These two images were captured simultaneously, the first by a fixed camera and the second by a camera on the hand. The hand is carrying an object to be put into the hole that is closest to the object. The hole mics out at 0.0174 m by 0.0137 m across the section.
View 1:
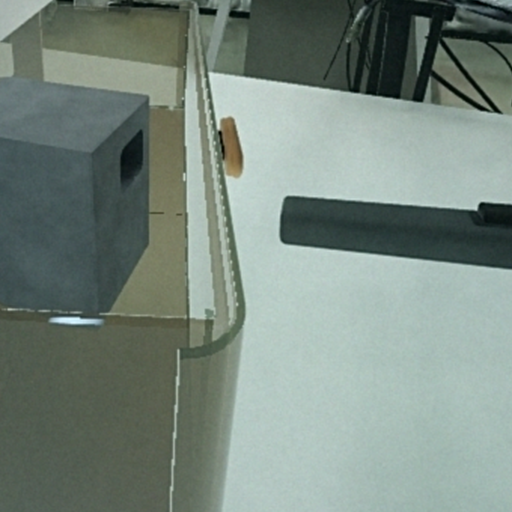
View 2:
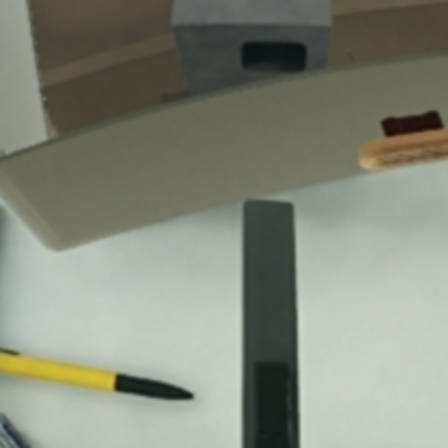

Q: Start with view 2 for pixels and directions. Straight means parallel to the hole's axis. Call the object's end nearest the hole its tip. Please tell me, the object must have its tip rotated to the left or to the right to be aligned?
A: To the right.
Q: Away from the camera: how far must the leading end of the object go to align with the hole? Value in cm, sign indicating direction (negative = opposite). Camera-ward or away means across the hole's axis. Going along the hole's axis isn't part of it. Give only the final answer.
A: -1.0
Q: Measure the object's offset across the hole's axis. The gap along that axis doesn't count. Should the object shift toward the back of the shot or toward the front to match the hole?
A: Toward the front
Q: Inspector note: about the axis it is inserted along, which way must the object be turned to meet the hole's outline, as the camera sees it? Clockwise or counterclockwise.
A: counterclockwise
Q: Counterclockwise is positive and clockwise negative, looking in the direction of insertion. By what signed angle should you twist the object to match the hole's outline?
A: +7°
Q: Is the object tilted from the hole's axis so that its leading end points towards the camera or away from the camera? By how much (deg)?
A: away, 5 deg
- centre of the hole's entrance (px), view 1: (132, 160)
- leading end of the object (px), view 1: (280, 218)
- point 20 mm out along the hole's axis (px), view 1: (201, 172)
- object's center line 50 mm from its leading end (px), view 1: (498, 239)
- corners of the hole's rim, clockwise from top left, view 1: (143, 126), (143, 168), (120, 197), (119, 151)
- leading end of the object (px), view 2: (267, 206)
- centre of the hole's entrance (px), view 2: (273, 57)
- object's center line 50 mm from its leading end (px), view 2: (269, 393)
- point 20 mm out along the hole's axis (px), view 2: (270, 116)
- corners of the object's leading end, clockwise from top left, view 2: (242, 196), (294, 198), (290, 215), (240, 213)
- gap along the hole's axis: 4.2 cm
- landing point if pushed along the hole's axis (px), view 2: (273, 77)
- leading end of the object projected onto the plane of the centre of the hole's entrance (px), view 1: (132, 190)
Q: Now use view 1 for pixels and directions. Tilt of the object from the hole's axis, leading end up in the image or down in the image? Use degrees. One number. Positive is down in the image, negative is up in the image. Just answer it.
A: 6
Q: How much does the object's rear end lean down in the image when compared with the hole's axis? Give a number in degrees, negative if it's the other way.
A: -6
